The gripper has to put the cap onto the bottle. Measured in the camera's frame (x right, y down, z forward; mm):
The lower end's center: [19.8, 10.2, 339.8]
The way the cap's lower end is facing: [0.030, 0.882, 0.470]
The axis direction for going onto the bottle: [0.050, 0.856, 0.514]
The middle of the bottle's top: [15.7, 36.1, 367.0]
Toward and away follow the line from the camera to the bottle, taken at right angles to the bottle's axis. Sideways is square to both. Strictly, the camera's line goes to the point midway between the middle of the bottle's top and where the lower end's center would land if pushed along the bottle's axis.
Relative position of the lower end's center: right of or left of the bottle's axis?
right
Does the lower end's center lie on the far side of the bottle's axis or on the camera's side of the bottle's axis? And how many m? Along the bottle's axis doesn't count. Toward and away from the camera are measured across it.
camera's side, 0.0098 m
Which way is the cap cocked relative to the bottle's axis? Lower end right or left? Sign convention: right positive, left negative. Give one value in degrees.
-1.0
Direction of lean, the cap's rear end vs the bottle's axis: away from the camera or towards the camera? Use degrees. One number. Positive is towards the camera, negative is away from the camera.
-3.0
